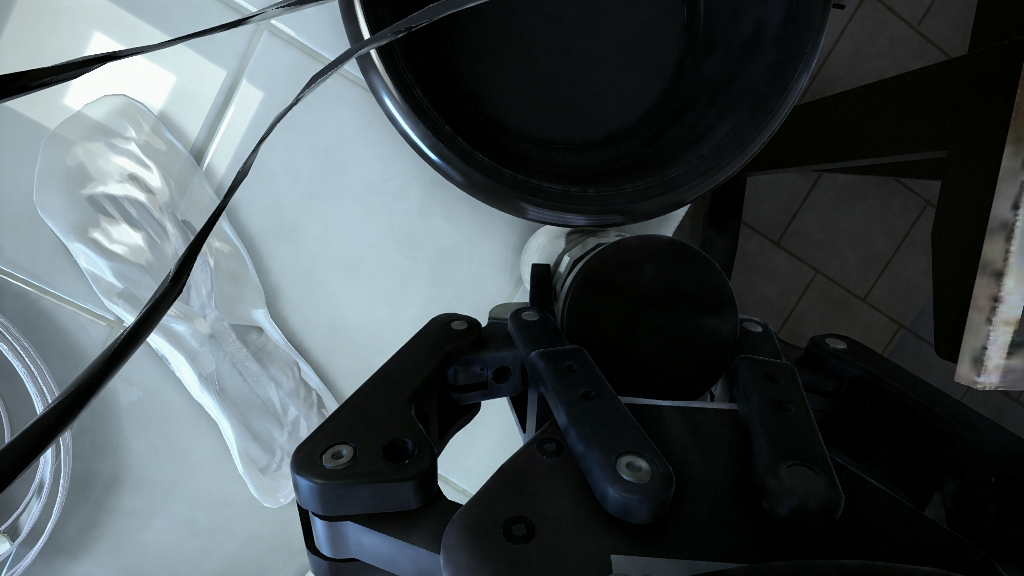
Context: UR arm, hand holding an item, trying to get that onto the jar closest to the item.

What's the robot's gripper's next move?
Tilt the item's rear end 5° right and 10° down in the image, pivoting on its leading end. Shift the item 1.3 mm right and 1.9 mm up in the image. Then push it straight on.
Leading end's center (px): (638, 320)
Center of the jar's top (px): (615, 296)
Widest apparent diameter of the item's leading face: 166 px
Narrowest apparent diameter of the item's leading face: 164 px
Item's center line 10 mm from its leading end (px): (649, 323)
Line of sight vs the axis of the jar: 21°
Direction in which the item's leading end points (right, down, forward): [-0.01, -0.01, 1.00]
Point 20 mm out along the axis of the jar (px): (637, 310)
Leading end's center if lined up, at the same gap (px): (643, 313)
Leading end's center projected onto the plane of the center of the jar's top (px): (611, 302)
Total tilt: 11°
